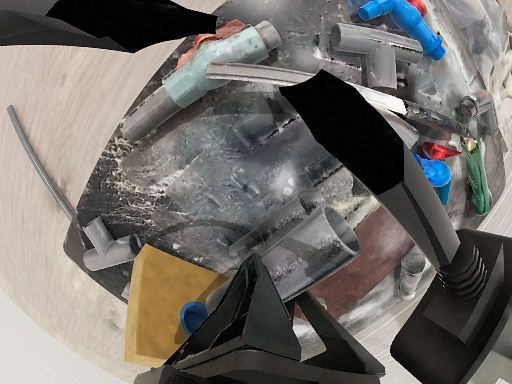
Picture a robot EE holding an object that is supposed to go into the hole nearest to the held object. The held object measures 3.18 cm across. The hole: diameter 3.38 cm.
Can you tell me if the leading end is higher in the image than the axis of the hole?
No
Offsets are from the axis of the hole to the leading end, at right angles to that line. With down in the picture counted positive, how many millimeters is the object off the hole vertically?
1 mm
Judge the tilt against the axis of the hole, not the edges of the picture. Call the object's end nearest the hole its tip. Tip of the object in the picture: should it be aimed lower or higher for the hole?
lower
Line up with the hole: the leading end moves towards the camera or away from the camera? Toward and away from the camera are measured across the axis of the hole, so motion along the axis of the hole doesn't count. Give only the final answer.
Away
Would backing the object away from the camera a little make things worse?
No
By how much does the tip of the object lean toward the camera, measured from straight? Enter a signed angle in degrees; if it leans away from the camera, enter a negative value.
-10°
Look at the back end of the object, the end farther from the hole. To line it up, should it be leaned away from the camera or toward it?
Away
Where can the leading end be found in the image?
x=224, y=308
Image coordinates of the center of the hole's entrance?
x=201, y=322
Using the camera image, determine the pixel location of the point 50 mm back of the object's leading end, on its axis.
x=268, y=282
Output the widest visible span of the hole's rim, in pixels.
39 px
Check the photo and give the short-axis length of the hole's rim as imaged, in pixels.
28 px
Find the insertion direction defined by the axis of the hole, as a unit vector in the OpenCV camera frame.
[-0.68, 0.69, 0.26]
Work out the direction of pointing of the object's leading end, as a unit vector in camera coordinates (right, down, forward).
[-0.62, 0.65, 0.44]
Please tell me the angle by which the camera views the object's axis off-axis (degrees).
38 degrees
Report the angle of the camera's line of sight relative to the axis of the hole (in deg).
42 degrees
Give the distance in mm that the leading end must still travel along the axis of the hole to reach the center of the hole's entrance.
34 mm
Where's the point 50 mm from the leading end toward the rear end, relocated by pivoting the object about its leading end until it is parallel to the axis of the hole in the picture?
x=271, y=273
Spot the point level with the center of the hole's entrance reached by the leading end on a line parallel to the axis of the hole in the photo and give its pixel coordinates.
x=199, y=325
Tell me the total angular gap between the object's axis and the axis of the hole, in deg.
11 degrees
